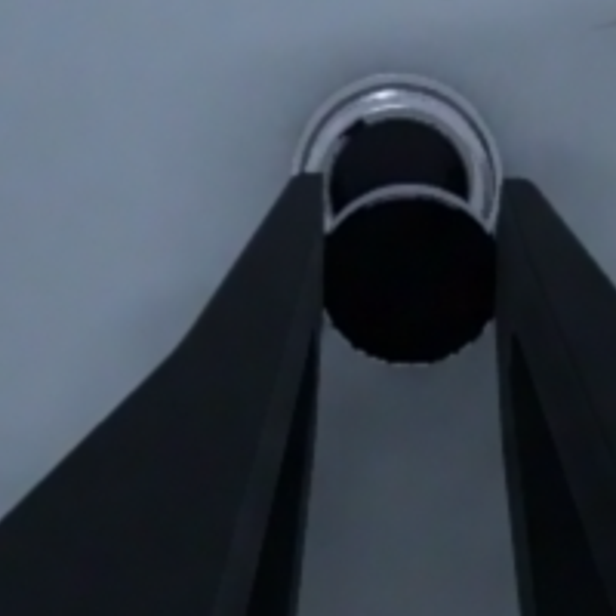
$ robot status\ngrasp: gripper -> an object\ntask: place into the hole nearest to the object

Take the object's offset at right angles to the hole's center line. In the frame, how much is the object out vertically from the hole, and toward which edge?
2 mm, toward the bottom edge
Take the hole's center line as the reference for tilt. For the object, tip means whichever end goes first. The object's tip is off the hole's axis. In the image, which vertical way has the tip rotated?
Up
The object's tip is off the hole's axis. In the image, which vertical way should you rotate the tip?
Down
